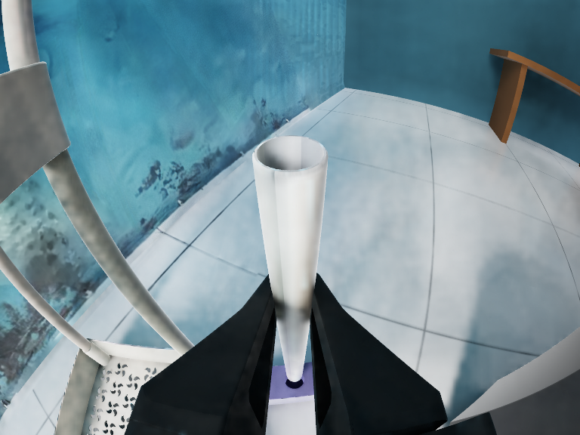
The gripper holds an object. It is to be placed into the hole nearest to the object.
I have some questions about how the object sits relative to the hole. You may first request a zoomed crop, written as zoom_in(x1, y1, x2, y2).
zoom_in(240, 330, 340, 430)
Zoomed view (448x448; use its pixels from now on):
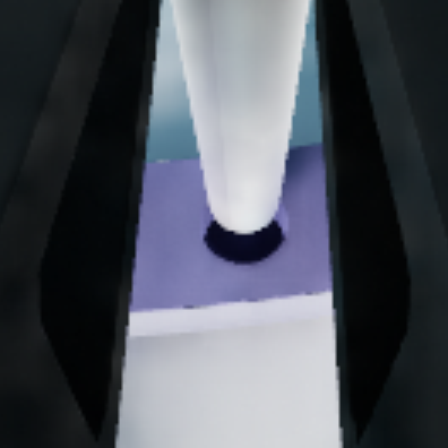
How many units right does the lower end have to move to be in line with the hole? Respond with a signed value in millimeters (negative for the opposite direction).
0
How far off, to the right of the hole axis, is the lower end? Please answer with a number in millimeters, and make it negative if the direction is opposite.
0
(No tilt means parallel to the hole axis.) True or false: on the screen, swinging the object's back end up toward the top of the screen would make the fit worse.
False
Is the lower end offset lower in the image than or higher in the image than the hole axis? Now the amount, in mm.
Higher, 5 mm
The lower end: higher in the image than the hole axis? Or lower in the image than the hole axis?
Higher
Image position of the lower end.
[244, 200]
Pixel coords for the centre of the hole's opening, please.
[243, 223]
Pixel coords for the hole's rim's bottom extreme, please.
[243, 264]
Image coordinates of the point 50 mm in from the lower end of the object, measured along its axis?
[243, 159]
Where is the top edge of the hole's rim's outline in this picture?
[243, 183]
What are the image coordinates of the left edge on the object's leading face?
[209, 201]
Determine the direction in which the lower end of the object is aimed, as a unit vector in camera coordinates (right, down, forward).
[0.02, 0.70, 0.71]
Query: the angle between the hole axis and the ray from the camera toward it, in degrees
12.3°
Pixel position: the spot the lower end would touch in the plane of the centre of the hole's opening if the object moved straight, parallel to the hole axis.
[244, 201]
